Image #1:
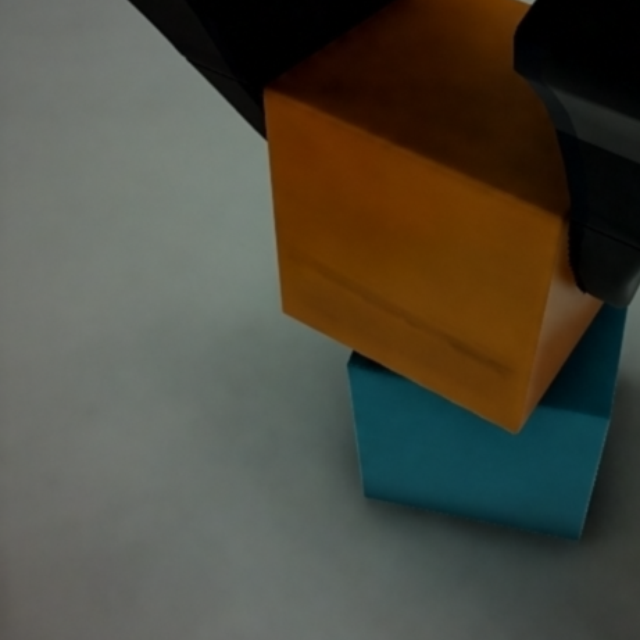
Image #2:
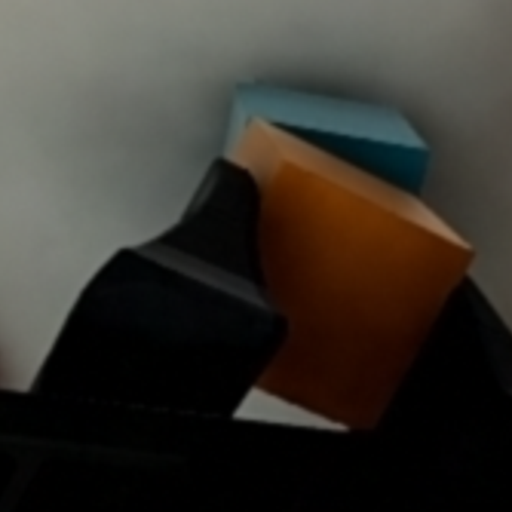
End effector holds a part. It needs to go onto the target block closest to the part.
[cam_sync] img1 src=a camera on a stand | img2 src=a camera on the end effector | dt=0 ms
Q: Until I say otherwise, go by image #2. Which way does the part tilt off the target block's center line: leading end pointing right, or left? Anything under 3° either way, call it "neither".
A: Left
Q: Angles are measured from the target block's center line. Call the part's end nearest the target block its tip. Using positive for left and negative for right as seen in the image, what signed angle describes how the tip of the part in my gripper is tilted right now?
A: 4.3°
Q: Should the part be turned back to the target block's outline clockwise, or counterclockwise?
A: counterclockwise
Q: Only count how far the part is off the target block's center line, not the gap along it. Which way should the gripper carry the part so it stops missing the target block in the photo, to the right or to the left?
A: It should carry it to the right.
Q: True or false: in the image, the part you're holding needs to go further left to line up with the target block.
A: False
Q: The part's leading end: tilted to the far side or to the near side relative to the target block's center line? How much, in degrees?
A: 1.2° to the far side
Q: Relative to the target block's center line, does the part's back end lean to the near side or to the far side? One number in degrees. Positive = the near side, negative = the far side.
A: 1.2
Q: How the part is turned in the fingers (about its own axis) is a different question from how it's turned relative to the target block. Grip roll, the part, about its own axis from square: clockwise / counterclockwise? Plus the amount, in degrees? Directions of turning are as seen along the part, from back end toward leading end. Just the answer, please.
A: 1.1° clockwise
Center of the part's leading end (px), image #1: (464, 290)
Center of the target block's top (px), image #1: (504, 294)
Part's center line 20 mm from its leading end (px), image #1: (476, 193)
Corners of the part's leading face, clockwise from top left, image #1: (279, 313), (424, 177), (627, 269), (516, 437)
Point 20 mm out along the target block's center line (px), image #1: (512, 204)
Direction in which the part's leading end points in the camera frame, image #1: [-0.14, 0.71, 0.69]
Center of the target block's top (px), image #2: (320, 222)
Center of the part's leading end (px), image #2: (291, 238)
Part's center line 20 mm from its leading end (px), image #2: (308, 268)
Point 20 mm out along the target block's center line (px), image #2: (333, 255)
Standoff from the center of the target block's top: 3.1 mm
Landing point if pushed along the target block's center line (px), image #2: (290, 233)
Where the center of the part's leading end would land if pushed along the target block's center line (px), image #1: (463, 303)
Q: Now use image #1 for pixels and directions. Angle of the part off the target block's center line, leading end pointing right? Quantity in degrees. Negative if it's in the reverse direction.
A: -3.7
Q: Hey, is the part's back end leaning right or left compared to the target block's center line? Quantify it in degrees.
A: 3.7° right
